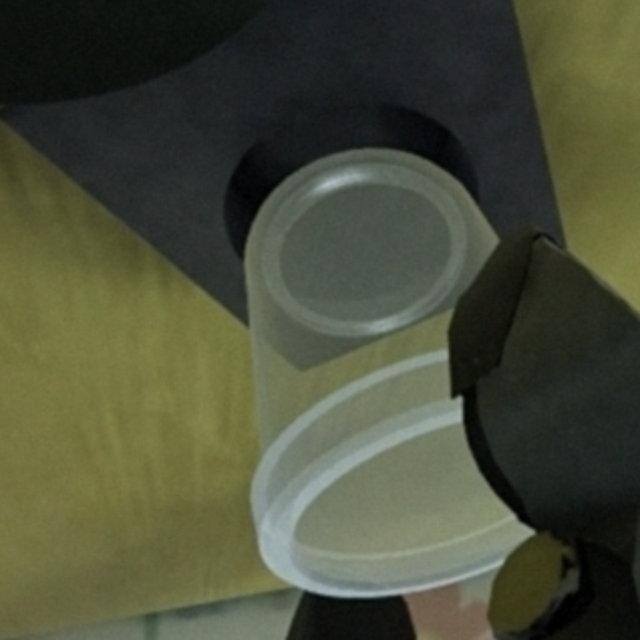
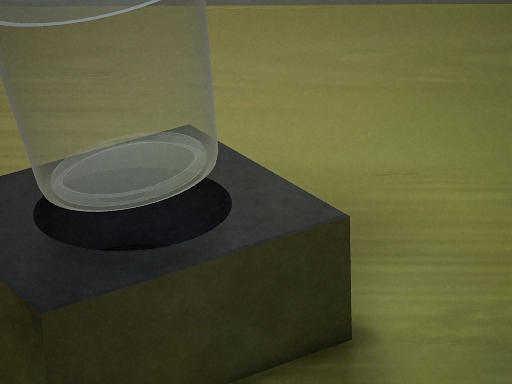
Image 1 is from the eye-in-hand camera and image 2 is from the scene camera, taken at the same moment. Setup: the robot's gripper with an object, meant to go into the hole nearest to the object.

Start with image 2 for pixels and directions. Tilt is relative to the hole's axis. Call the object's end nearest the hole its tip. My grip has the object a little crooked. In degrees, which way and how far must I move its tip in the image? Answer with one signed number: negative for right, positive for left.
7°
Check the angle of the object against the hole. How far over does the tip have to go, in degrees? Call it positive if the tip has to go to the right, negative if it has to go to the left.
-7°
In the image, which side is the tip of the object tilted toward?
Right
